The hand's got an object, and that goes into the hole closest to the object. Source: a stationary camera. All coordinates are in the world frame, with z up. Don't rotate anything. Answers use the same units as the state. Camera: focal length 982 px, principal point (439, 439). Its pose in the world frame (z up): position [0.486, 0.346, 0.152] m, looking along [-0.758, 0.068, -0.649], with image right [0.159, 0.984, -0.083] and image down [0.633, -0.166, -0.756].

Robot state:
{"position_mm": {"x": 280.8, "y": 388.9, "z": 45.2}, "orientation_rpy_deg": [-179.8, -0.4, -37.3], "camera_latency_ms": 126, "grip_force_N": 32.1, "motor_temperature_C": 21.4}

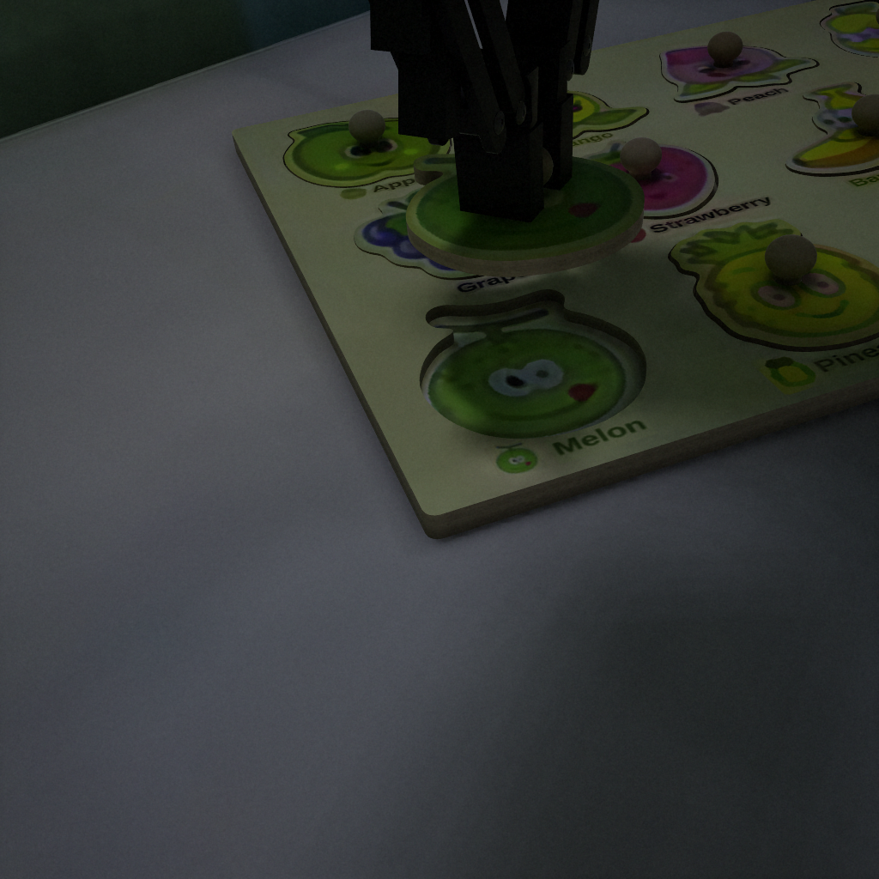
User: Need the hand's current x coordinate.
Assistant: 280.8 mm
